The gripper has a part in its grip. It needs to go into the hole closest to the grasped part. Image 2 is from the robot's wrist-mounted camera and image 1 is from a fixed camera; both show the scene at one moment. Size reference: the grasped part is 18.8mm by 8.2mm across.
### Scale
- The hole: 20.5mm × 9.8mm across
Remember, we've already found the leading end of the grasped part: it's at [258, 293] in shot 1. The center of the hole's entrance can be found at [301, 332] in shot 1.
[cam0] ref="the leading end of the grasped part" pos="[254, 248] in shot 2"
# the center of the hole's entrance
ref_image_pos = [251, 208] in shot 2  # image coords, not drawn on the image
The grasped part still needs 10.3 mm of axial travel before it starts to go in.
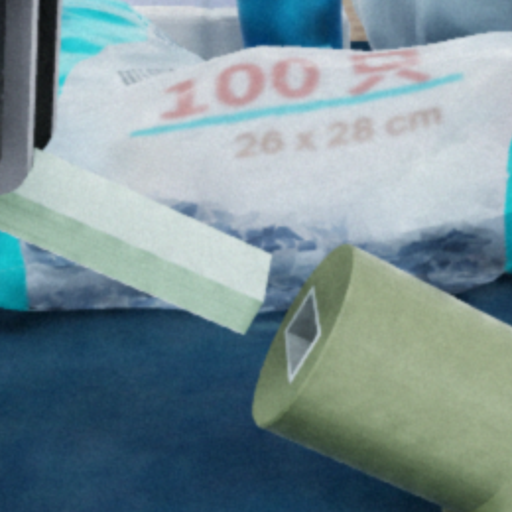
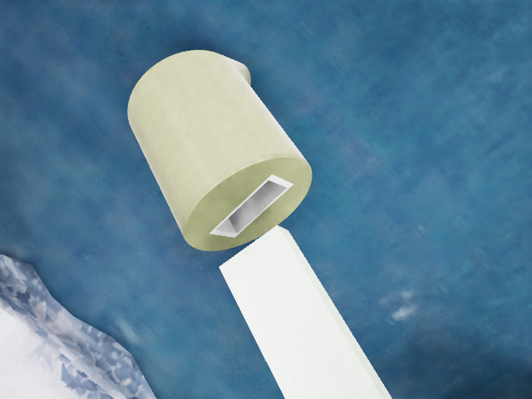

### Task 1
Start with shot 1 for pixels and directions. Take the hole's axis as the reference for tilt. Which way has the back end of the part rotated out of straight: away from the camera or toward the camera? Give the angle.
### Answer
Away from the camera, 3°

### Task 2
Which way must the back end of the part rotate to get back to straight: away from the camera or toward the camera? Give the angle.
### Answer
Toward the camera, 3°

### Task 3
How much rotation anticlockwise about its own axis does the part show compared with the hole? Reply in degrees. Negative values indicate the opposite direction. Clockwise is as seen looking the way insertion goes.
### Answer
-9

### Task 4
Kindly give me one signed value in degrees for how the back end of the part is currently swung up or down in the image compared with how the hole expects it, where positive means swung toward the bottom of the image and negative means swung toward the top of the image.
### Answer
+2°

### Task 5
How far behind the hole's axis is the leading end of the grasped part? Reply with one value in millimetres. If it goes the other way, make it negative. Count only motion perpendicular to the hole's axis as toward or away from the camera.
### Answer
3.8
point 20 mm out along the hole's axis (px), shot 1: [207, 287]
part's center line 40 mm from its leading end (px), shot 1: [56, 204]
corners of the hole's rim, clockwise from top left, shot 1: [311, 291], [318, 333], [291, 376], [287, 331]
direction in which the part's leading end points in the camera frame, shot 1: [0.84, 0.42, 0.35]
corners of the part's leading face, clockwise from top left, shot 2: [218, 267], [277, 225], [288, 230], [233, 269]
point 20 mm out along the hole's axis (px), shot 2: [288, 269]
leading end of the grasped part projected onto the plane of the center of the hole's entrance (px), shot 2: [236, 218]
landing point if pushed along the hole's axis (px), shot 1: [305, 316]

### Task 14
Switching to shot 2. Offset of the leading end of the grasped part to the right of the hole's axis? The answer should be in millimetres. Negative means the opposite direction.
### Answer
-4.9
